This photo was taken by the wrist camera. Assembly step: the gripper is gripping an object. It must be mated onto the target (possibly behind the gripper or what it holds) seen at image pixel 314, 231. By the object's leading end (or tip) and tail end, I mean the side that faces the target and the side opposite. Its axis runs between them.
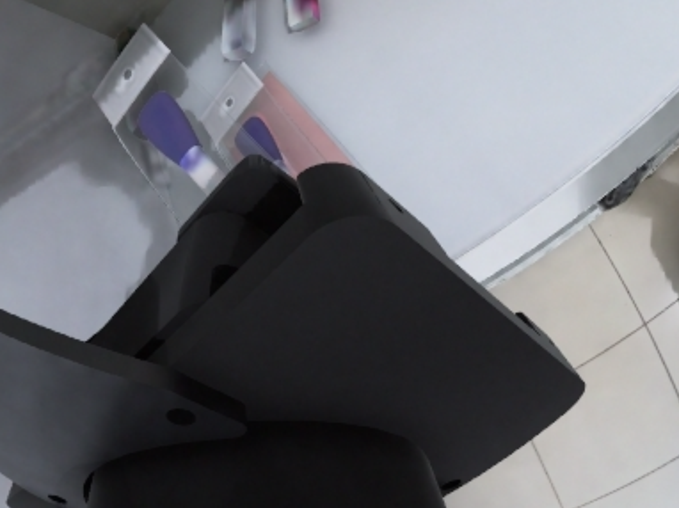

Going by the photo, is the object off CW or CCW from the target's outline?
It's off 1.9° CCW.
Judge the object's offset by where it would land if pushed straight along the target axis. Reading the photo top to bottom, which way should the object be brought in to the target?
Toward the bottom
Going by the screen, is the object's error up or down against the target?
The error is up on the screen.
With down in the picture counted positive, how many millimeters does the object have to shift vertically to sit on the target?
5.4 mm
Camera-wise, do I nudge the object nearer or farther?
nearer
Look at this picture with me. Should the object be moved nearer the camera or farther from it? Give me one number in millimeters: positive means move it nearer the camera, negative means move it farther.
+9.1 mm
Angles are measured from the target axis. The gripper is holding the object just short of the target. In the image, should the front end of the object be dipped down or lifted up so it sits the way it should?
down
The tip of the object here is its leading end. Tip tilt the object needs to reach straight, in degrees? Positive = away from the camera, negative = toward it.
-15.0°
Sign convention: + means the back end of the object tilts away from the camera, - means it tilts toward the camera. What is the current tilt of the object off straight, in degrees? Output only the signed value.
-15.0
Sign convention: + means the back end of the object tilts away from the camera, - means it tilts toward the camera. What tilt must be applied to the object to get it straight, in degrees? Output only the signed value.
+15.0
